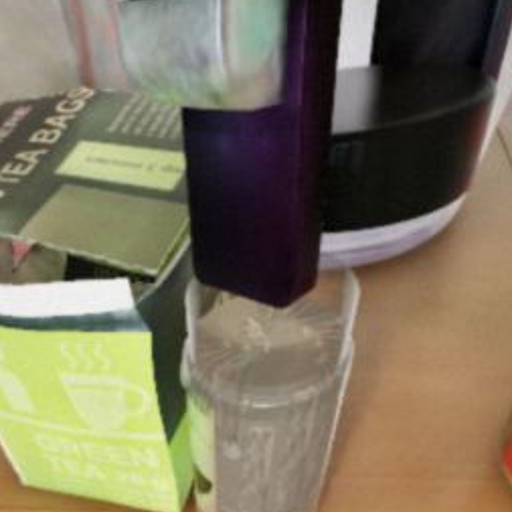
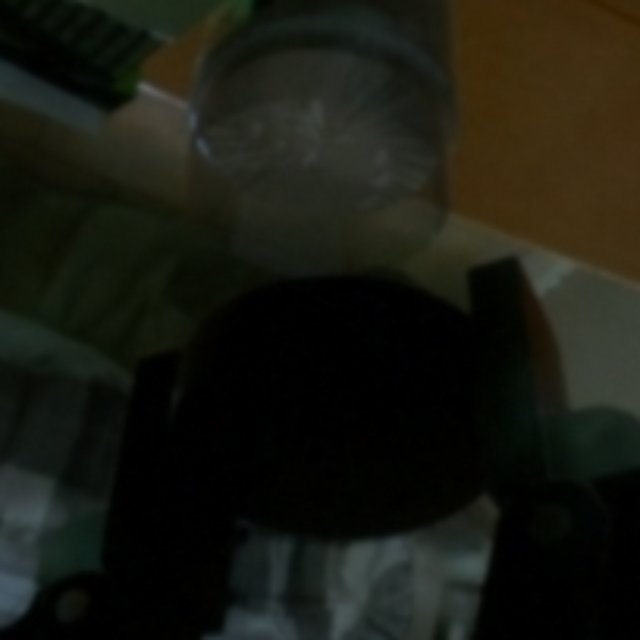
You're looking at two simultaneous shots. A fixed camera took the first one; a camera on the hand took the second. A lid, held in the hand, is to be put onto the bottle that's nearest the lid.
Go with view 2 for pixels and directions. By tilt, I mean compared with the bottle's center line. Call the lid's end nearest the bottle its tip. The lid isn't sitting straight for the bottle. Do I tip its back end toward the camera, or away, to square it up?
Away
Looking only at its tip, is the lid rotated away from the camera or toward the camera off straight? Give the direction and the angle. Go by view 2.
Away from the camera, 8°
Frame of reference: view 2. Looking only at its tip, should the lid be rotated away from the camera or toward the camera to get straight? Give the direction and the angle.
Toward the camera, 8°
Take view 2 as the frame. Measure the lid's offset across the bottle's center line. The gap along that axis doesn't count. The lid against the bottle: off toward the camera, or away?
away
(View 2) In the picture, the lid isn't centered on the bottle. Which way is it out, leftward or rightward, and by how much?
Rightward, 5.8 mm
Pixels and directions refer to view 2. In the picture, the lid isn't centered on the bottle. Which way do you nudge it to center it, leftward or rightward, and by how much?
Leftward, 5.8 mm
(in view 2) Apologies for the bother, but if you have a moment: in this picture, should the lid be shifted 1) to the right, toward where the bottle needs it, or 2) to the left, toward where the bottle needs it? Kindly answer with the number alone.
2
